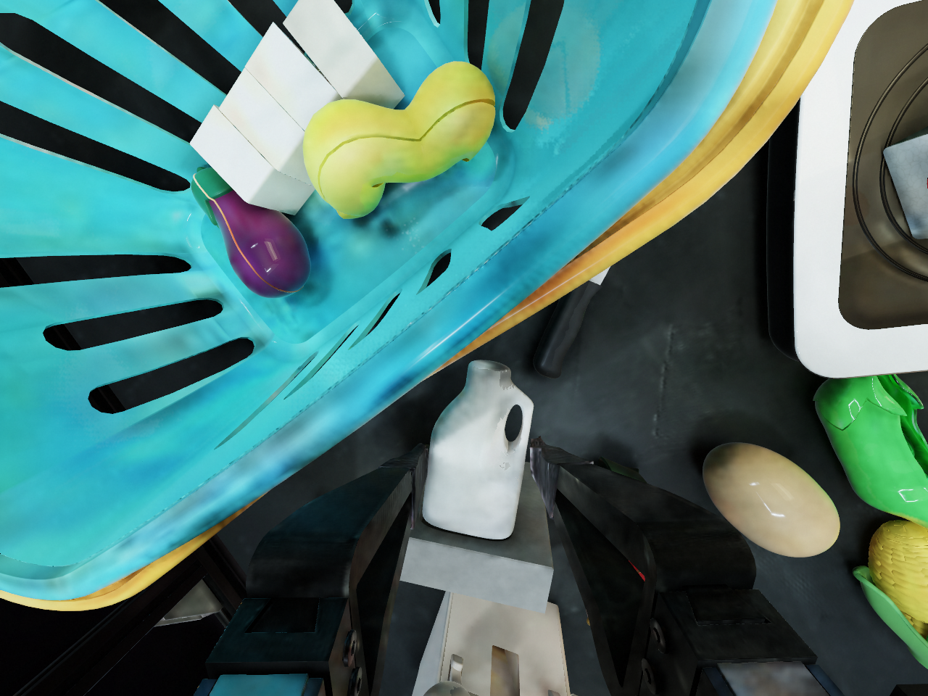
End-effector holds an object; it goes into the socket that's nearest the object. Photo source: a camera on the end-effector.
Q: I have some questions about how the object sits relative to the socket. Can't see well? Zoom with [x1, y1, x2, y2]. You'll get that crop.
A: [310, 310, 660, 660]
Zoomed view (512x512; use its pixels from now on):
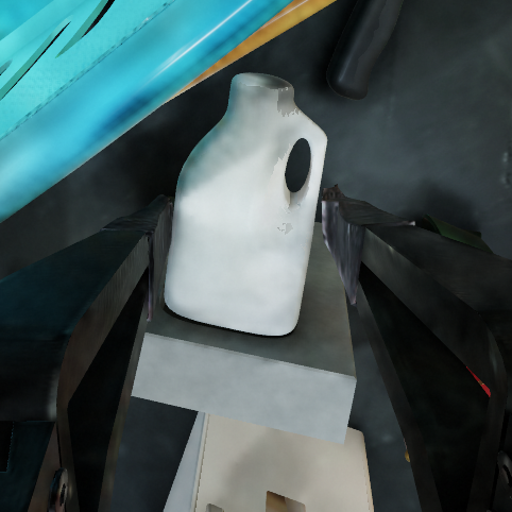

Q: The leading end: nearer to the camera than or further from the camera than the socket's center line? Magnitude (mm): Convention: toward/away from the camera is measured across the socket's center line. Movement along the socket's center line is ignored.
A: 3.6 mm nearer

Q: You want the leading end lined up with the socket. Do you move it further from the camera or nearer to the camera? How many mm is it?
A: 3.6 mm further

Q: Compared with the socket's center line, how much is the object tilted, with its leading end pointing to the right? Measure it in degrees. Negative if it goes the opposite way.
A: -1

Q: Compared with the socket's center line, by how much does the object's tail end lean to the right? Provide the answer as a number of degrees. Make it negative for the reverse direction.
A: 1

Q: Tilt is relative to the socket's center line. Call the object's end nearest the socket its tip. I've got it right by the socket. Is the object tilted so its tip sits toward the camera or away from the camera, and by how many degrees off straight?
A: Tip toward the camera, 3°
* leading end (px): (231, 298)
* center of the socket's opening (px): (230, 293)
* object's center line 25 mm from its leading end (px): (242, 225)
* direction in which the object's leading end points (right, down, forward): [-0.13, 0.98, 0.18]
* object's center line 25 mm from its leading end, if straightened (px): (240, 227)
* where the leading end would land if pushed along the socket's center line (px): (231, 301)
